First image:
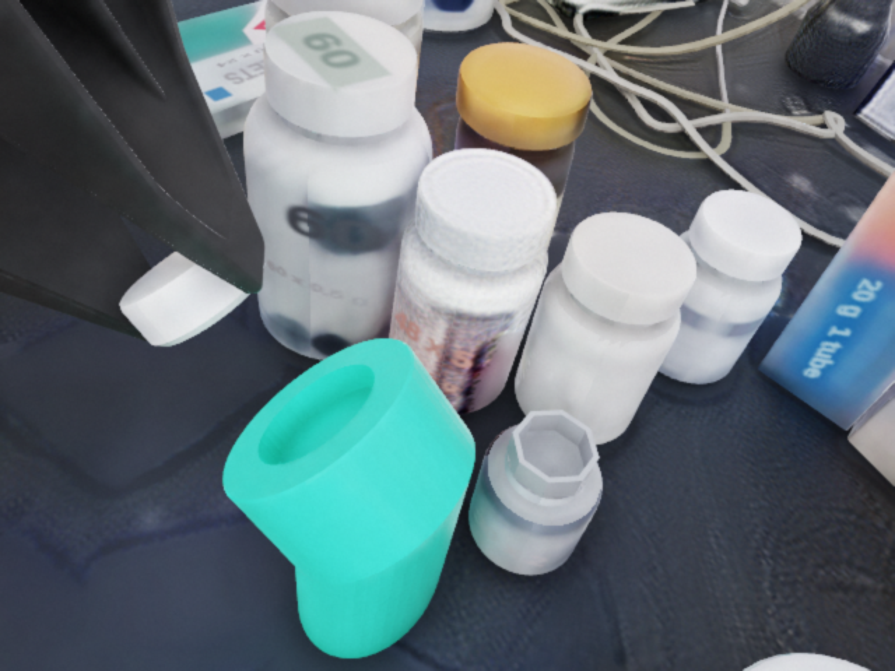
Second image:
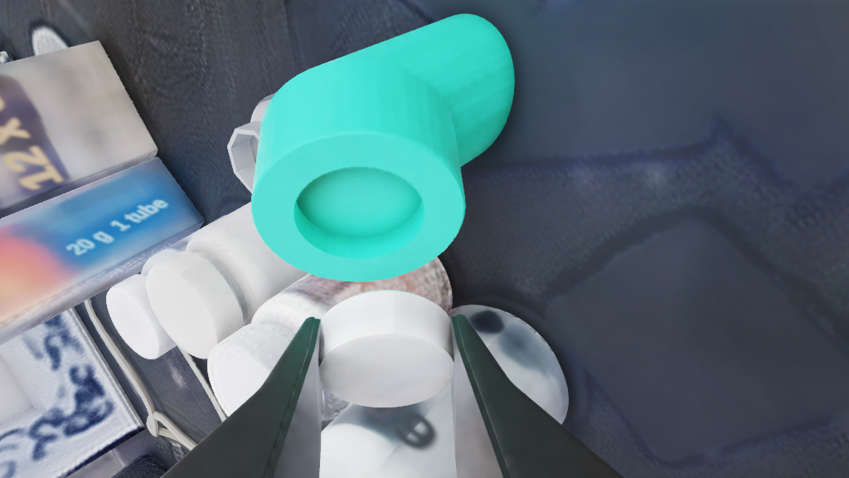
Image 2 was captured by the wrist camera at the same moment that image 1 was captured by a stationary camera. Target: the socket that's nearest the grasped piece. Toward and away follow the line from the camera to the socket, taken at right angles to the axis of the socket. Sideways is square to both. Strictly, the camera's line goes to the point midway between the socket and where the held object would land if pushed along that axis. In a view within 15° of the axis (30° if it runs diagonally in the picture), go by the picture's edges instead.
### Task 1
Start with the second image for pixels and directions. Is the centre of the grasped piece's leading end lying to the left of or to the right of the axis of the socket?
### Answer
right
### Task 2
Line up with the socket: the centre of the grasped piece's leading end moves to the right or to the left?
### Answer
left
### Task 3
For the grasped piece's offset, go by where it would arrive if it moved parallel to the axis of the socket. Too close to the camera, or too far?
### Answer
Too far.
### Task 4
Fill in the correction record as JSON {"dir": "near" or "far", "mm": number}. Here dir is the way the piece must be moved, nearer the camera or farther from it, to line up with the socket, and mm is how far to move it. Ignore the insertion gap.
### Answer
{"dir": "near", "mm": 2}
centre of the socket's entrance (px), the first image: (315, 411)
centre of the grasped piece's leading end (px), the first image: (212, 306)
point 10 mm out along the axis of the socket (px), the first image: (287, 377)
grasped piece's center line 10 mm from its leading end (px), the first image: (180, 266)
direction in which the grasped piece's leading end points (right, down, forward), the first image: [0.50, 0.76, 0.42]
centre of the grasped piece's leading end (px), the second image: (385, 327)
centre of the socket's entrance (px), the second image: (359, 215)
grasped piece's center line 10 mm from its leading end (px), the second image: (386, 369)
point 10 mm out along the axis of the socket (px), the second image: (360, 248)
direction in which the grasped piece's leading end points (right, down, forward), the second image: [-0.05, -0.74, 0.67]
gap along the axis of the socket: 30 mm
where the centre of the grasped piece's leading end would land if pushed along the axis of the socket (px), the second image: (380, 220)
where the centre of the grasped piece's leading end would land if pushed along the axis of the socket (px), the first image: (301, 413)
